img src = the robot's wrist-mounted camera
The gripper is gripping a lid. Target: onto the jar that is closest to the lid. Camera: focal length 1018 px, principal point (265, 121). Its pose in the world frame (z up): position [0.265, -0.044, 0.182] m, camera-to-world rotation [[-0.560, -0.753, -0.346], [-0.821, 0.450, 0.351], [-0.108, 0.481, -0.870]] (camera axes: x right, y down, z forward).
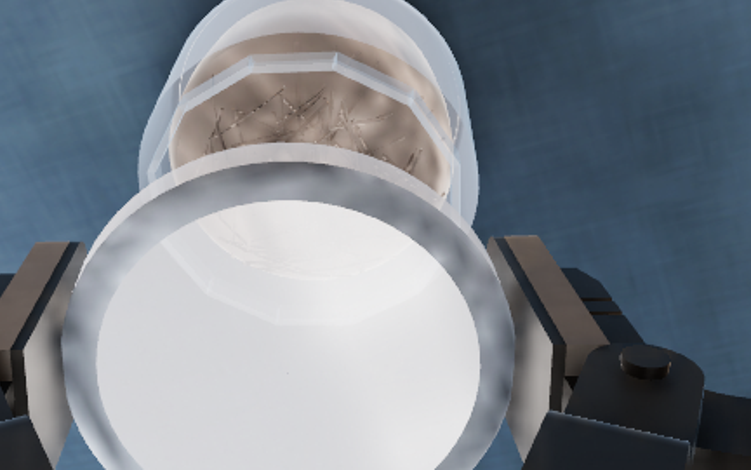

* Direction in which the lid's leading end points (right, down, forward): [0.02, -0.36, 0.93]
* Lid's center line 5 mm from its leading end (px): (287, 365)
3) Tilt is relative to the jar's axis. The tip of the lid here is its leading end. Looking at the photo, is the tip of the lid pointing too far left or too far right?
It's pointing too far left.
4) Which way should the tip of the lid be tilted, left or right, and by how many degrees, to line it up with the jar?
Right, 4 degrees
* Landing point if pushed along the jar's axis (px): (306, 200)
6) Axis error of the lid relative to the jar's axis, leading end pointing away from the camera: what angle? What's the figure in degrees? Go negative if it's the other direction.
8
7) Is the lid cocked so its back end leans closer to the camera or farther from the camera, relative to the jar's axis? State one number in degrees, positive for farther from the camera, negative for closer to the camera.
-8
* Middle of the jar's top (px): (303, 203)
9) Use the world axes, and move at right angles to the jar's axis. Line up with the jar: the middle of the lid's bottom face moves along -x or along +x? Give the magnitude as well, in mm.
0.3 mm -x
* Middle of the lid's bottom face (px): (287, 344)
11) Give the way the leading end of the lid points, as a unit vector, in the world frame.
[-0.06, 0.15, -0.99]
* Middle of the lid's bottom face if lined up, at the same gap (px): (283, 347)
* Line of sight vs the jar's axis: 34 degrees
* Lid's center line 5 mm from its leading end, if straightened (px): (284, 368)
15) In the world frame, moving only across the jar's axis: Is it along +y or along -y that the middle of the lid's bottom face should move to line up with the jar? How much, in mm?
0.9 mm +y
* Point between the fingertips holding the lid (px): (287, 302)
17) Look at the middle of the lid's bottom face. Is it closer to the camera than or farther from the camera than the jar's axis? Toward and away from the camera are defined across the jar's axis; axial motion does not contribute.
Closer
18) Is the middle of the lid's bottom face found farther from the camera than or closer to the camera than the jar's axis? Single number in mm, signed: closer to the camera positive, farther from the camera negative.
0.8
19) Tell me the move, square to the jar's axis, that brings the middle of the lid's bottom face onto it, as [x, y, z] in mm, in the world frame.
[-0.3, 0.9, 0.0]
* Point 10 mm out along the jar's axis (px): (298, 237)
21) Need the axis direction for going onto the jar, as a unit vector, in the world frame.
[0.00, 0.00, -1.00]
